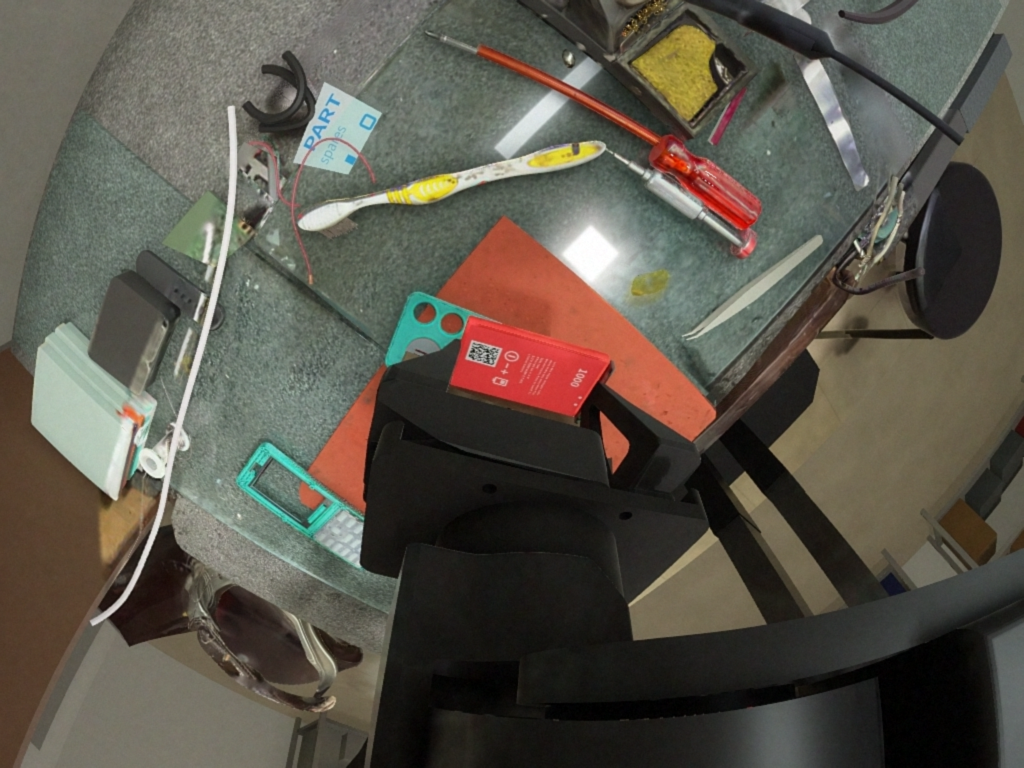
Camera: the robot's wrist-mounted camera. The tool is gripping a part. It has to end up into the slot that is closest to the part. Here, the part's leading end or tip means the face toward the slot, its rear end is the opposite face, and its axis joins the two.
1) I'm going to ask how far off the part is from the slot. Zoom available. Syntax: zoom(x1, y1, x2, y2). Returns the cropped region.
zoom(390, 230, 630, 470)
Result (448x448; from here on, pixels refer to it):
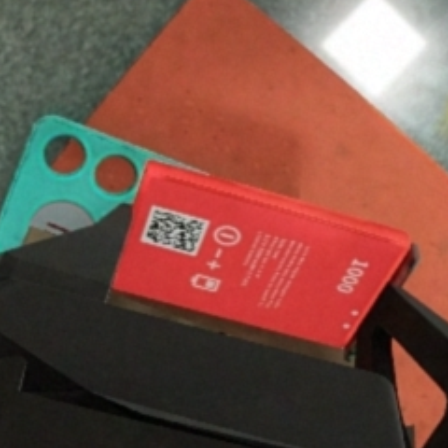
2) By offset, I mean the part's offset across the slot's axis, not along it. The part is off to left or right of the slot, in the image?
Right
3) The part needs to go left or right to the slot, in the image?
Left
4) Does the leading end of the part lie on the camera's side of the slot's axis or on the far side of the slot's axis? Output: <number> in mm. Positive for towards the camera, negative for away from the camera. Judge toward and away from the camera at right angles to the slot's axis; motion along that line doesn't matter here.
-8.2
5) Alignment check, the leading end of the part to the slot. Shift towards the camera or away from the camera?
Towards
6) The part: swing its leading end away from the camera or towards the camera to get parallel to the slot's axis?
Towards
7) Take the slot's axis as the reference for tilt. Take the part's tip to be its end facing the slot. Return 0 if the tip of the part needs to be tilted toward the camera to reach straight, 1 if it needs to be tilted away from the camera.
0
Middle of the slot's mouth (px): (195, 332)
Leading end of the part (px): (233, 317)
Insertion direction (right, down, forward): [-0.42, 0.70, 0.58]
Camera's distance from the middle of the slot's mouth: 22.4 cm
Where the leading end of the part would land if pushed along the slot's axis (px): (226, 328)
